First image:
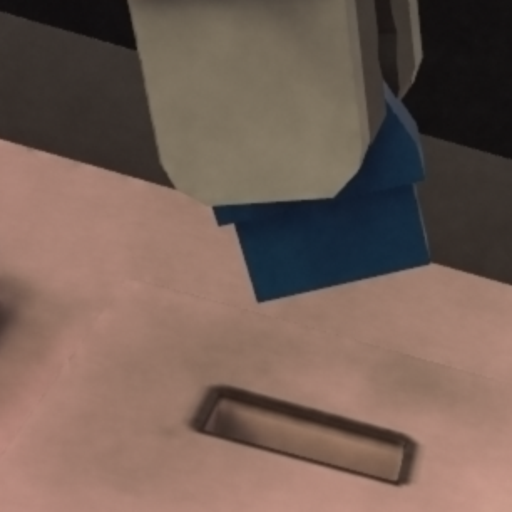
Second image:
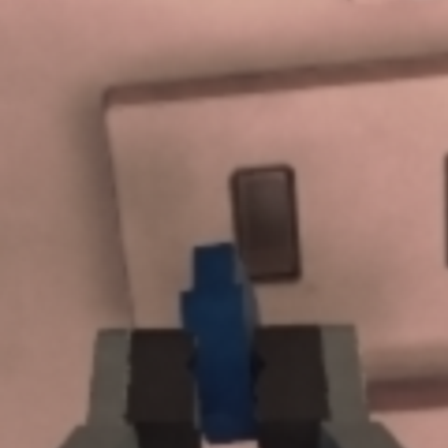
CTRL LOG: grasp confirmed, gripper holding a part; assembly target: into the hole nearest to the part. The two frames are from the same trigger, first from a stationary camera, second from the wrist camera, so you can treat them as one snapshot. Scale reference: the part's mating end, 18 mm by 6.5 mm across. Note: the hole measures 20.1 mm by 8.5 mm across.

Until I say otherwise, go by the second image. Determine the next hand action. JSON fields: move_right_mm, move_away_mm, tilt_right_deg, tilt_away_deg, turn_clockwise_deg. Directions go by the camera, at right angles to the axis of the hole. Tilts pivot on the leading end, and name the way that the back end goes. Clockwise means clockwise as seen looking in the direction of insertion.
{"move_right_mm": 7.3, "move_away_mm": -0.3, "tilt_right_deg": 2, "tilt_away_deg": -27, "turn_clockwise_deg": 10}

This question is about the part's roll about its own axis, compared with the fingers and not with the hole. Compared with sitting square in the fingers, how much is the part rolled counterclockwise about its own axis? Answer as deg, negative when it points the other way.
12

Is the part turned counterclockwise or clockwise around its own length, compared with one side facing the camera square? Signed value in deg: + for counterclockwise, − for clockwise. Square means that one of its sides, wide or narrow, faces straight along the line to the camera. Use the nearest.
13
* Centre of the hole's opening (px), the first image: [307, 435]
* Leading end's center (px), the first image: [344, 274]
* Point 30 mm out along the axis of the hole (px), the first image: [371, 154]
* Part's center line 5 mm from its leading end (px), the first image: [332, 226]
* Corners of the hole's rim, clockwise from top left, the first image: [219, 390], [407, 441], [397, 481], [201, 428]
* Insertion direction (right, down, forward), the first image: [-0.26, 0.80, 0.55]
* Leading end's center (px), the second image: [226, 275]
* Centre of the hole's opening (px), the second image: [266, 226]
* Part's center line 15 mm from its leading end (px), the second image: [229, 360]
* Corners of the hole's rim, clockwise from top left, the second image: [237, 175], [288, 171], [295, 275], [246, 279]
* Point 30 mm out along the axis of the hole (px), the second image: [280, 322]
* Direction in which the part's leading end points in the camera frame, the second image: [0.02, -0.75, 0.66]
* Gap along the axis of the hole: 14.8 mm
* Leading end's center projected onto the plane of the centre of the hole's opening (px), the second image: [224, 232]
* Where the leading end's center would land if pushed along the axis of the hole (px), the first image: [315, 402]
